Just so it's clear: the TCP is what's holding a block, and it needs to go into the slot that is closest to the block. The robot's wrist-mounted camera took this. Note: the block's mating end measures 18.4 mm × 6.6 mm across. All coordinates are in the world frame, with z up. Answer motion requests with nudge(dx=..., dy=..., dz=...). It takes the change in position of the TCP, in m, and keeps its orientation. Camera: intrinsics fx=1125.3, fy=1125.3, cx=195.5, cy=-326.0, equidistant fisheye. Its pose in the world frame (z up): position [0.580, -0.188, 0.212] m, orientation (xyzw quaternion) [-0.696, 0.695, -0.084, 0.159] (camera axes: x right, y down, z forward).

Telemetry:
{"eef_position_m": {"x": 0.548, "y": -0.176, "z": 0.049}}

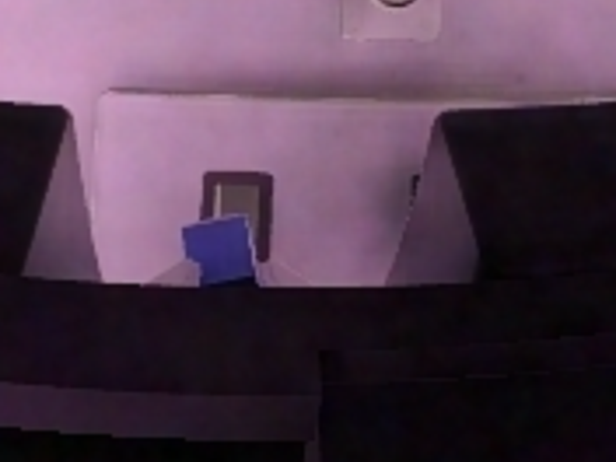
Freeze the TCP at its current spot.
nudge(dx=0.000, dy=0.000, dz=0.000)

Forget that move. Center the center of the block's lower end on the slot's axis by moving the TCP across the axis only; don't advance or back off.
nudge(dx=0.003, dy=0.000, dz=0.000)
